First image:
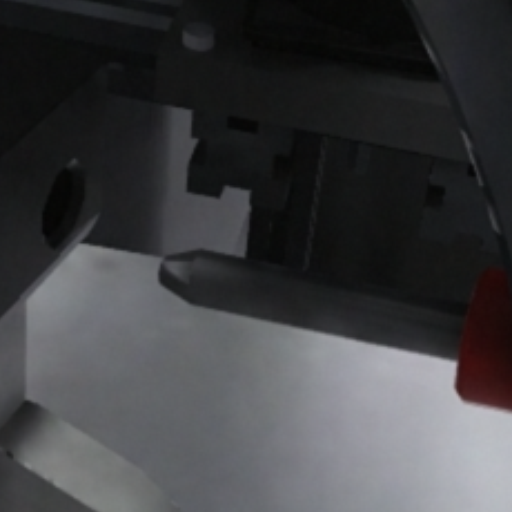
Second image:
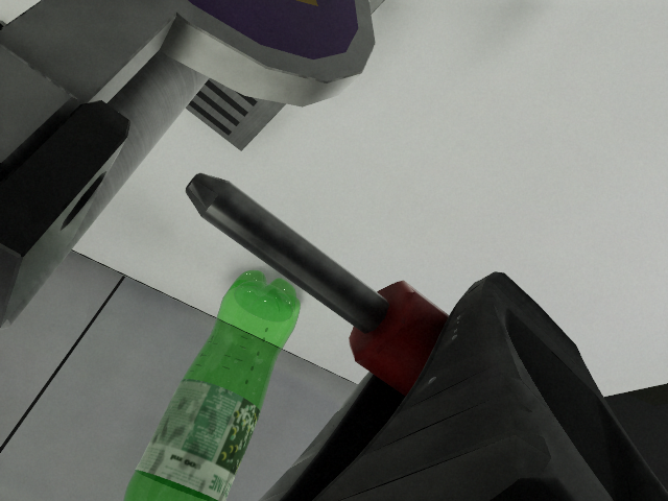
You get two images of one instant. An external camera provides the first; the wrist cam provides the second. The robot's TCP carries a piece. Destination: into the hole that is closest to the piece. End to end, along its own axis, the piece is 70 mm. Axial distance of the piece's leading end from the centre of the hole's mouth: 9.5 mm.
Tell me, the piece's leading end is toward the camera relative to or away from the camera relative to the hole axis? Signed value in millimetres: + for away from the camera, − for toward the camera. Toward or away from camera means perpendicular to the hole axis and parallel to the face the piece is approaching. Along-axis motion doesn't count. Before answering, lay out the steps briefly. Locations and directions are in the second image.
The second image: leading end at [191, 181], hole at [81, 198]
The first image: leading end at [162, 270], hole at [61, 204]
Let g be the gap along the axis, d the offset away from the second image's camera, and s the offset downward in the second image
s ≈ -10.0 mm
In the second image it looks 9.3 mm out along the axis: 1.0 g + 0.09 d + 0.01 s = 9.3
In the first image it looks 3.3 mm across the axis (down is positive): 0.93 d - 0.37 s = 3.3
Solving: g = 9.4 mm, d = -0.4 mm
Answer: -0.4
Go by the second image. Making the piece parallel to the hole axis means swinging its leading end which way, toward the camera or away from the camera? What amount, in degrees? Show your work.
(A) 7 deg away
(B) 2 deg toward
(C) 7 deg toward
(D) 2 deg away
If it were straight, the piece would be seen about 93° from end-on
It's seen about 86° from end-on
Its back end leans 93 - 86 = 7° toward the camera, so its leading end points away from the camera
Answer: C
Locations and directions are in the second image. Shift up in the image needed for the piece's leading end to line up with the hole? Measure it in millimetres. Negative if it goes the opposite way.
-10.0
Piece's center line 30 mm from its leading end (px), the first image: [430, 326]
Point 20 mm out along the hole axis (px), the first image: [239, 264]
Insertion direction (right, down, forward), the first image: [-0.94, -0.32, 0.15]
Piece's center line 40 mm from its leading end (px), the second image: [403, 336]
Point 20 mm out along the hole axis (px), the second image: [212, 281]
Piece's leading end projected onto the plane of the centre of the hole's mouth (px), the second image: [128, 136]
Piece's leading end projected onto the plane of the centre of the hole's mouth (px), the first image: [83, 243]
